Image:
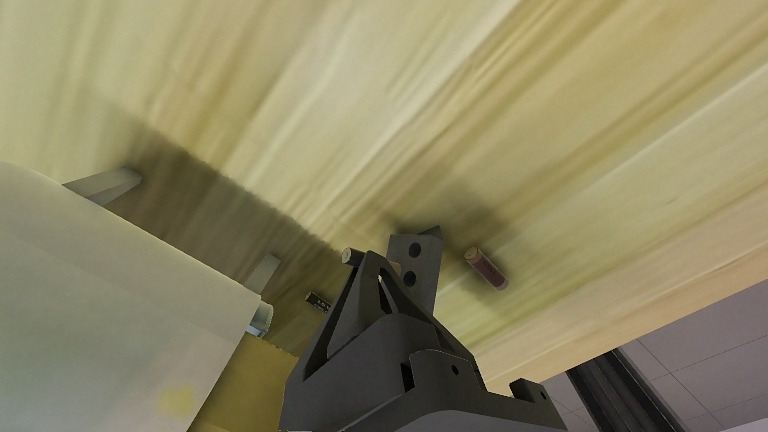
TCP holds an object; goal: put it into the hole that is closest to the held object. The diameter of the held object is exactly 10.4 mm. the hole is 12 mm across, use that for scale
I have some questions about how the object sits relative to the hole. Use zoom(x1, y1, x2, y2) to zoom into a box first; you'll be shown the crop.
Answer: zoom(350, 220, 450, 320)
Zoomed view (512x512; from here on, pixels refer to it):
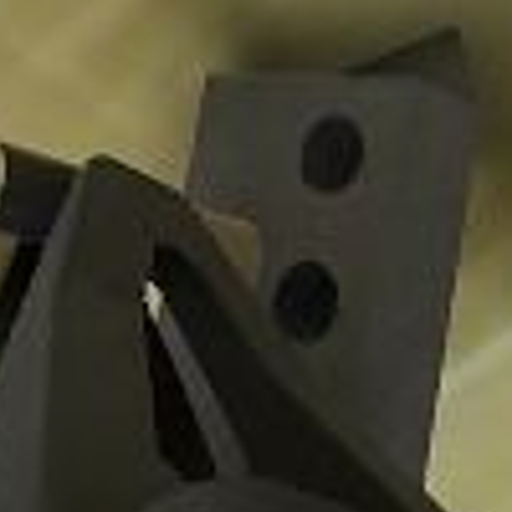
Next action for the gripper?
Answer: Tilt the object's rear end 2 degrees towards the camera, pivoting on its leading end. Move the object 3 mm down in the image. Then slide it straight in.
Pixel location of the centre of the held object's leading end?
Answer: x=237, y=260
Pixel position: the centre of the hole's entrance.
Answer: x=304, y=302
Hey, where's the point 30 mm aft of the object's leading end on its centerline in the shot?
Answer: x=68, y=207
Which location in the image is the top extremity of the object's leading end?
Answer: x=247, y=223
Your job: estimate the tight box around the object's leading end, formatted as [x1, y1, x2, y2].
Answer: [210, 222, 265, 298]
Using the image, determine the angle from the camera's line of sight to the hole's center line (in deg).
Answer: 41 degrees
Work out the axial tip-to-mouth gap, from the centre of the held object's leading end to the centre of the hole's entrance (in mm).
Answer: 15 mm
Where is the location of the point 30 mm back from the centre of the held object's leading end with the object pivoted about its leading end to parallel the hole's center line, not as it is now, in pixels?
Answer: x=72, y=215
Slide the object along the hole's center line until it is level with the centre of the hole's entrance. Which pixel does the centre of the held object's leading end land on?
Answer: x=308, y=280
